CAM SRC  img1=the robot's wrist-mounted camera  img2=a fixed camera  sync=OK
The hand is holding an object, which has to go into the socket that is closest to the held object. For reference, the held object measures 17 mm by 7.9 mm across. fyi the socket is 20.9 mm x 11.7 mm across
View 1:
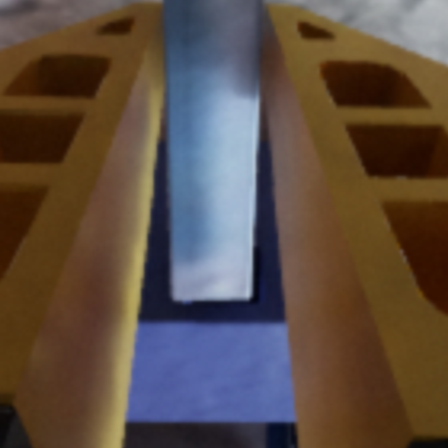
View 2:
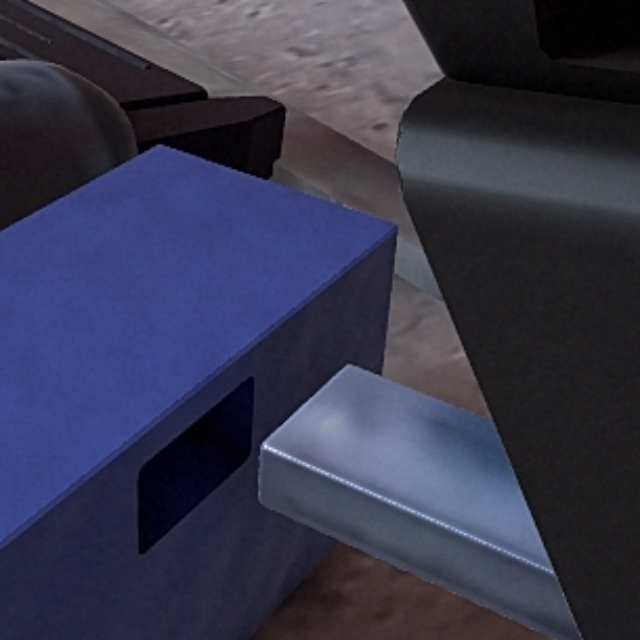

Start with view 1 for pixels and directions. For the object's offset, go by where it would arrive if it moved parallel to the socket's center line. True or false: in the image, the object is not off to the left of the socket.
False

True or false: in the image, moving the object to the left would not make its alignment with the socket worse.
False

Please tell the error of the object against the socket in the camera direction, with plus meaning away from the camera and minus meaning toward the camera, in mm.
-7.9 mm
